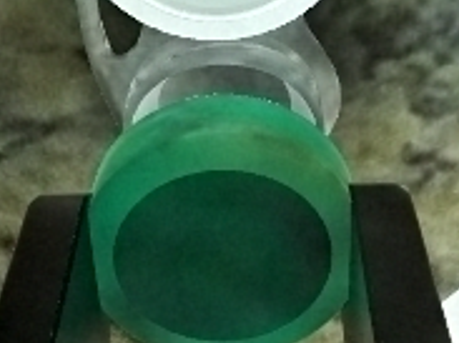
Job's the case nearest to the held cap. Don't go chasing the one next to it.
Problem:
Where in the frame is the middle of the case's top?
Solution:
[223, 139]
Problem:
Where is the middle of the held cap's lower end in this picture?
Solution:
[223, 205]
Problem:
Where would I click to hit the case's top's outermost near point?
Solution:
[225, 56]
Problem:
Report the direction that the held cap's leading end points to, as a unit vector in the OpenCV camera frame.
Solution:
[-0.03, -0.38, 0.92]
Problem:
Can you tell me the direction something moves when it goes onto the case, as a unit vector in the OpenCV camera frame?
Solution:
[-0.01, -0.51, 0.86]
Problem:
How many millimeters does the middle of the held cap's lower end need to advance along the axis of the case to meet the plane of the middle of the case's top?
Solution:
12 mm
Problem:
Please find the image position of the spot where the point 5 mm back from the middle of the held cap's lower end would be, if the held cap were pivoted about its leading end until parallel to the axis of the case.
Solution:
[222, 239]
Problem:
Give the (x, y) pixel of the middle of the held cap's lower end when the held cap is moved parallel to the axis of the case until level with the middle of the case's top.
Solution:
[224, 138]
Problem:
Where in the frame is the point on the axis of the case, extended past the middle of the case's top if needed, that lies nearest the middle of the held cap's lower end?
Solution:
[222, 206]
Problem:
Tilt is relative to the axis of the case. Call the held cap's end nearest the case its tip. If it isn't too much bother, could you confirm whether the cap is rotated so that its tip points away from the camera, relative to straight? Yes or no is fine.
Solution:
Yes
